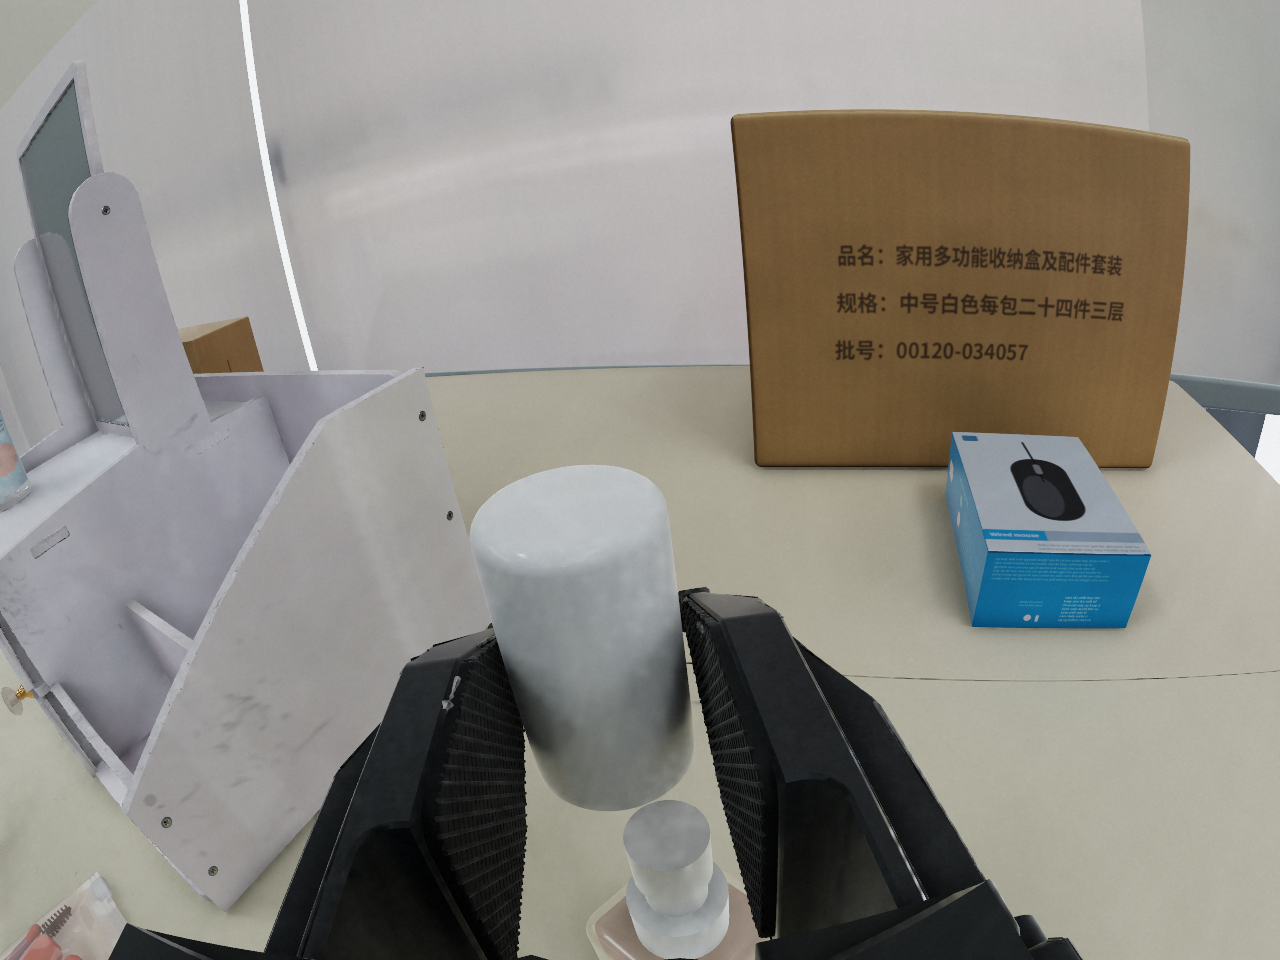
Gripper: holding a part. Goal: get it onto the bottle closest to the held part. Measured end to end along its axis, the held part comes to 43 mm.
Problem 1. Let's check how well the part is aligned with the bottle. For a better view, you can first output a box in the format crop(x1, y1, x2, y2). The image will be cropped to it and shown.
crop(340, 280, 940, 880)
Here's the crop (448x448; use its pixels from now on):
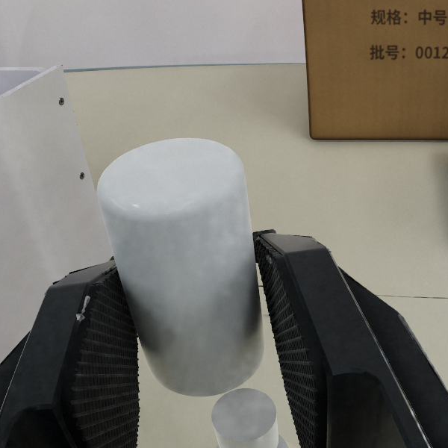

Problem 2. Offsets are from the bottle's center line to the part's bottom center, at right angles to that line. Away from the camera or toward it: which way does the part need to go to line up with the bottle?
toward

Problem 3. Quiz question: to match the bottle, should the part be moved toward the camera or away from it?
Toward it

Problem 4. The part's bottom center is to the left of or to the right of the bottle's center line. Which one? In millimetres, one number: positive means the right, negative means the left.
-5.1

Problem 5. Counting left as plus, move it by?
-5.1 mm

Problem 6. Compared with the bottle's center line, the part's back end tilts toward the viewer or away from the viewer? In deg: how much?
1° away

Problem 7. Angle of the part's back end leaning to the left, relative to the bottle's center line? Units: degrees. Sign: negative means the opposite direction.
0

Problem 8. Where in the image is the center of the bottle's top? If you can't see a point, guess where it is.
(243, 412)

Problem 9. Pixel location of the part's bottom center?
(205, 350)

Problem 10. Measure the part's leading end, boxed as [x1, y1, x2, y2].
[147, 308, 265, 398]

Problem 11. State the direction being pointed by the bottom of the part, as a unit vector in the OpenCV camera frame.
[0.11, 0.89, 0.44]

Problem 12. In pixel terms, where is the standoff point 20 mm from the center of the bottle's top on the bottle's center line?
(234, 359)

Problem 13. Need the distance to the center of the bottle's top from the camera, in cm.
11.2 cm

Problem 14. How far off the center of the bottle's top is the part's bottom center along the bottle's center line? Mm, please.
17.6 mm

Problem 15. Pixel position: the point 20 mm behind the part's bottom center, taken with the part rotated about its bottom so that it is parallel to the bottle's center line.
(189, 279)

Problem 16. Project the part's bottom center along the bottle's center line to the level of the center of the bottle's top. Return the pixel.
(216, 396)
